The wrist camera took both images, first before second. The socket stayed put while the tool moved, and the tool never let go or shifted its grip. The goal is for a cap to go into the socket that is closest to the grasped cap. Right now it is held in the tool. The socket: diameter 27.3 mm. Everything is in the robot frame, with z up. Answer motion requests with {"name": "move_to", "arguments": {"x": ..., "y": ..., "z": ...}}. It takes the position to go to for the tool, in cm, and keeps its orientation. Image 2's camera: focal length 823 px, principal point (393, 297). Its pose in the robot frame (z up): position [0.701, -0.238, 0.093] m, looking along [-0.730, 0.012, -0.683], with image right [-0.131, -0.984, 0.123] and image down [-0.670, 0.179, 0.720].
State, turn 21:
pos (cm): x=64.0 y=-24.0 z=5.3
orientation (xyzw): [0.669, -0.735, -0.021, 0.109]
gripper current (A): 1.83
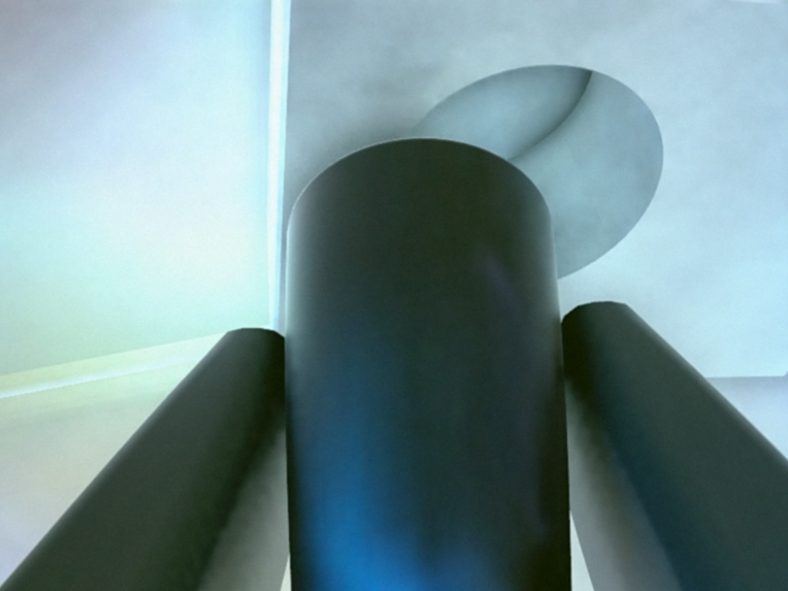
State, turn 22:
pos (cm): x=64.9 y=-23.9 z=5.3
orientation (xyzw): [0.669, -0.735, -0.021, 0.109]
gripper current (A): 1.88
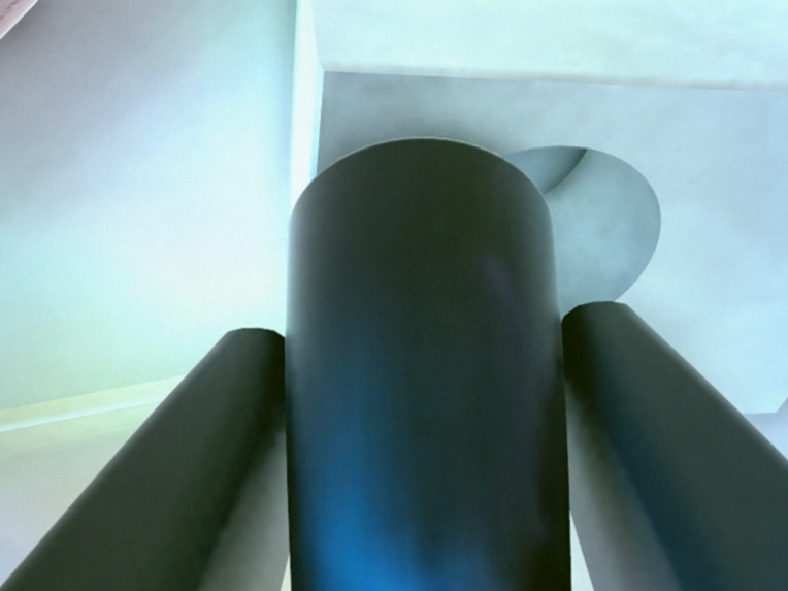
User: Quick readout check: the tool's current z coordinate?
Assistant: 5.3 cm
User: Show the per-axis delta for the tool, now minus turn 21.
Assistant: x=0.9 y=0.1 z=0.0
